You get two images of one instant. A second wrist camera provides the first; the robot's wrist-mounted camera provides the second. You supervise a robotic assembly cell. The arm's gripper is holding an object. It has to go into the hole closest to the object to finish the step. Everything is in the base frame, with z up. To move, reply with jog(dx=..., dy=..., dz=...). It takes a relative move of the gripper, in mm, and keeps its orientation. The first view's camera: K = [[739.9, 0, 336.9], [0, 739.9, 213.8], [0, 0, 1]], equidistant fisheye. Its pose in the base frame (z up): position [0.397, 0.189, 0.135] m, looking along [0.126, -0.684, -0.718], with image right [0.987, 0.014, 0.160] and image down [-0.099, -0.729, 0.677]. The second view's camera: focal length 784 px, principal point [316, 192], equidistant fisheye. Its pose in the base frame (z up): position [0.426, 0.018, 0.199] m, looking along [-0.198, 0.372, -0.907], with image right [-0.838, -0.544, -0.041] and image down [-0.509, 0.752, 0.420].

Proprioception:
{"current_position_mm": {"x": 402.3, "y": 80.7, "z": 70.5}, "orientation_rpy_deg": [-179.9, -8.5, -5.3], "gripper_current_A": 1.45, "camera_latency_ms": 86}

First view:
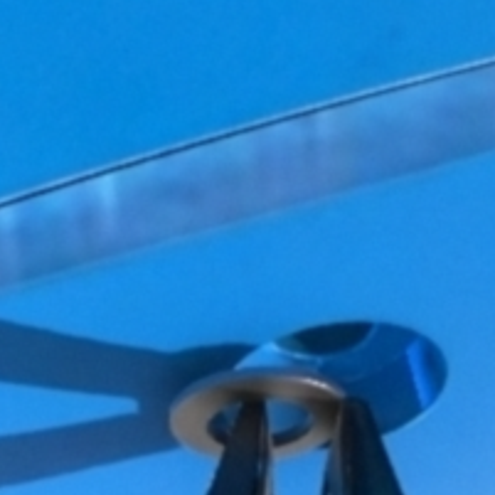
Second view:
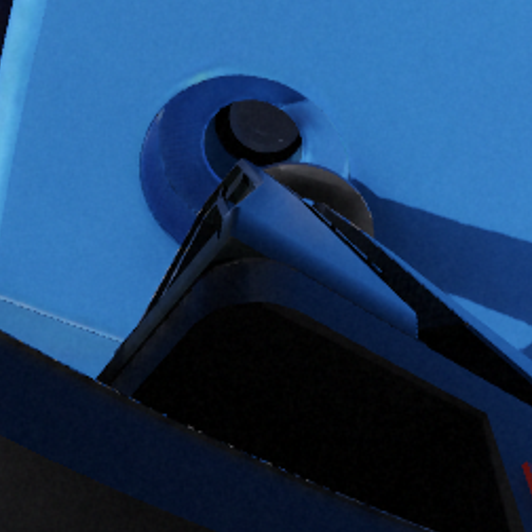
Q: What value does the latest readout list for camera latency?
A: 86 ms
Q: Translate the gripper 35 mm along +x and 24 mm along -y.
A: jog(dx=35.0, dy=-24.0, dz=0.0)
